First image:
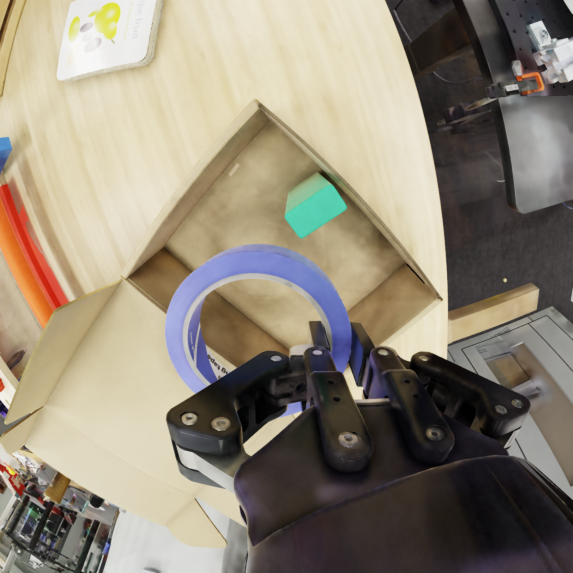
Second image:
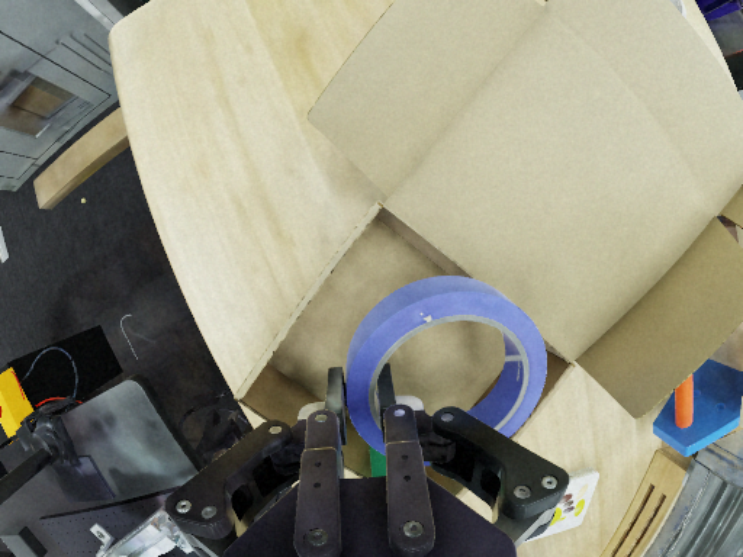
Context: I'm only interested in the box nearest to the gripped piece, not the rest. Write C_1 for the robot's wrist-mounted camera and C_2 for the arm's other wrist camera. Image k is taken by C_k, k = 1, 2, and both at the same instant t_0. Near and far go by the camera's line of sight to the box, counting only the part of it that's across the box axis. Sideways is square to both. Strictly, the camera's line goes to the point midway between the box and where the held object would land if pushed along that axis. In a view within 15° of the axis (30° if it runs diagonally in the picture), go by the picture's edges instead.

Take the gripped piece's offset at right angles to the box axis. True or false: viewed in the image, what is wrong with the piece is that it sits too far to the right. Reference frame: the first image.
False

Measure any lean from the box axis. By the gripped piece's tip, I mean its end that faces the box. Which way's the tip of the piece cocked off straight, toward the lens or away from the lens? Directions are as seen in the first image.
Away

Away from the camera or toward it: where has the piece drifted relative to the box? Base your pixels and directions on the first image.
Away from it

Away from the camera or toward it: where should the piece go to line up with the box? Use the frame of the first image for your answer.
Toward it

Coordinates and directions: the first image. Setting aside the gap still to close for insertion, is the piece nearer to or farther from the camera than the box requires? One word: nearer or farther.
farther
